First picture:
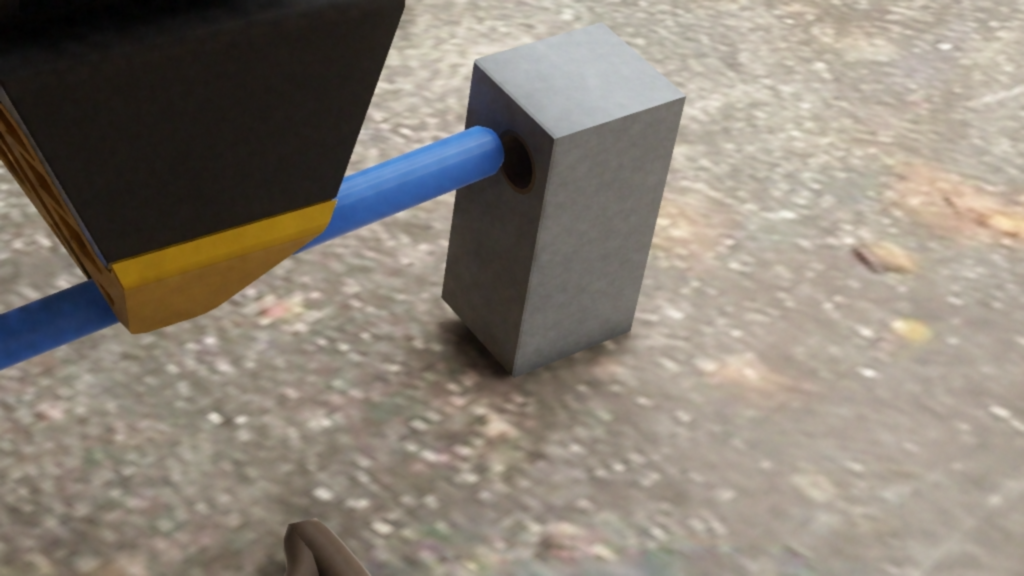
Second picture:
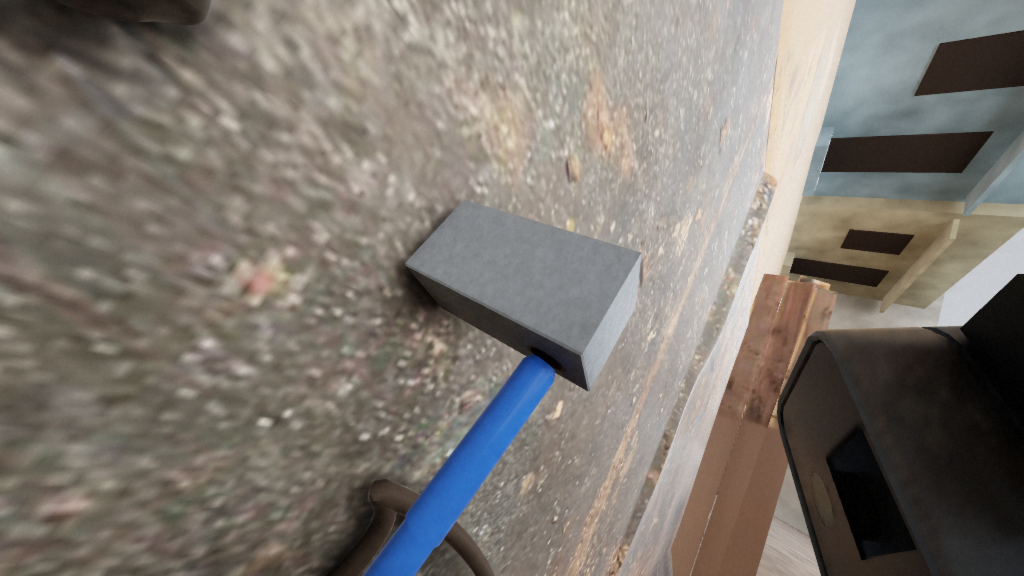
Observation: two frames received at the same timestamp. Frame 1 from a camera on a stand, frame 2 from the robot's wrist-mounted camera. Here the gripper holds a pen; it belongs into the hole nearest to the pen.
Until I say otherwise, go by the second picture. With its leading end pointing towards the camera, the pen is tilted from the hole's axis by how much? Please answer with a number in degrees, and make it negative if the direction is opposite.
2
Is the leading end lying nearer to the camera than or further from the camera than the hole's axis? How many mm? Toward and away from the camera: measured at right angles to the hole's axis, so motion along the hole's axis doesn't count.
4.3 mm nearer
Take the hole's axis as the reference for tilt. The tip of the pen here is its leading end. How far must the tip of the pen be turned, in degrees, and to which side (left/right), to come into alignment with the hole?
4 degrees, left
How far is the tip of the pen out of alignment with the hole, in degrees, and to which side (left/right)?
4 degrees, right
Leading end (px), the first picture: [493, 146]
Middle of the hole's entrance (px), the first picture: [515, 162]
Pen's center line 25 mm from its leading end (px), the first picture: [372, 194]
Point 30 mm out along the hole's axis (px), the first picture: [371, 209]
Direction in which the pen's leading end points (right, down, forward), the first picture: [0.82, -0.36, 0.45]
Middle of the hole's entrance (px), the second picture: [546, 358]
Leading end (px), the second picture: [543, 363]
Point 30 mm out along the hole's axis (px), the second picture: [477, 468]
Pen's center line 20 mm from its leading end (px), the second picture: [491, 434]
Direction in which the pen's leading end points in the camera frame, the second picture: [0.61, -0.73, 0.30]
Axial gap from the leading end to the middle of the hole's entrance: 2.4 mm
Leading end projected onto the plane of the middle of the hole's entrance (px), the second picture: [548, 355]
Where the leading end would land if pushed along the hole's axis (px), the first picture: [504, 143]
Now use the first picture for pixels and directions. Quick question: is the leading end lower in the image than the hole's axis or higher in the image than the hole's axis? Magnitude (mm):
3.8 mm higher
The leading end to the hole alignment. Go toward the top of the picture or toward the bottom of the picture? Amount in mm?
3.8 mm down
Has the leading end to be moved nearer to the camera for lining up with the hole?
Yes
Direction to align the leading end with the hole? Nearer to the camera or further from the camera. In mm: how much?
1.9 mm nearer
